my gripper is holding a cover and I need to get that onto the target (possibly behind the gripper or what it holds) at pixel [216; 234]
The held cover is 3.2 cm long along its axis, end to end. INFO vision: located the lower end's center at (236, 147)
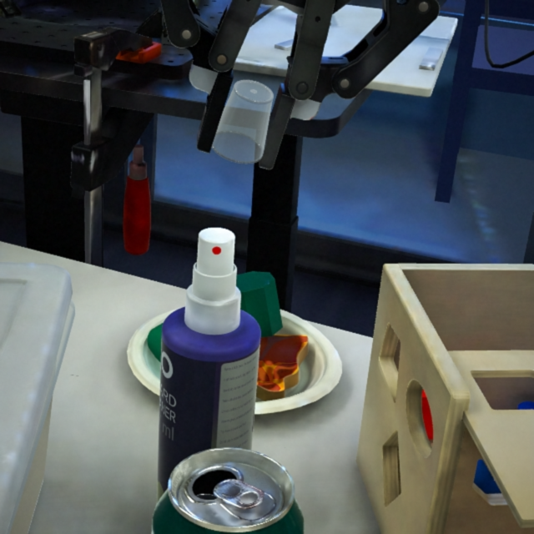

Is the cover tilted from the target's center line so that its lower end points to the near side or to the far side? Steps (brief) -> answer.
If it were straight, the cover would be seen about 70° from end-on
It's seen about 58° from end-on
Its upper end leans 70 - 58 = 12° to the near side, so its lower end points to the far side
Final answer: far side
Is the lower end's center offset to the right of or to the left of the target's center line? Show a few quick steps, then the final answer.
Lower end at (236, 147), target at (216, 234)
Gap along the axis ≈ 43.0 mm
Pushed straight on, it lands at (231, 230)
Its miss has a component of 14.2 px right
Scale that way ≈ 2.05 px/mm
Offset = 14.2 / 2.05 = 6.9 mm
Final answer: right
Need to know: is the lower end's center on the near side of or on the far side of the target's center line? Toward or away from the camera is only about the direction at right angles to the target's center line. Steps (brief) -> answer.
Lower end at (236, 147), target at (216, 234)
Gap along the axis ≈ 43.0 mm
Pushed straight on, it lands at (231, 230)
Its miss has a component of 4.6 px to the far side
Scale that way ≈ 0.85 px/mm
Offset = 4.6 / 0.85 = 5.4 mm
Final answer: far side
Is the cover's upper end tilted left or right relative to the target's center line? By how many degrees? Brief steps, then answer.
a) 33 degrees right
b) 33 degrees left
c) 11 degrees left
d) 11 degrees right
Lower end at (236, 147)
30 mm back along its center line: (253, 93)
If it were straight, that would be at (240, 85)
The difference has a component of 12.9 px right
At about 2.19 px/mm, that's 12.9 / 2.19 = 5.9 mm
Its upper end leans asin(5.9 / 30) = 11° that way, so its lower end points left
Final answer: d
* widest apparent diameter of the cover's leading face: 55 px
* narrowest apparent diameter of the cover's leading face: 29 px
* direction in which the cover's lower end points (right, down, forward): [-0.27, 0.75, 0.61]
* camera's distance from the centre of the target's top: 49.7 cm
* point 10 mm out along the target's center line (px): (217, 215)
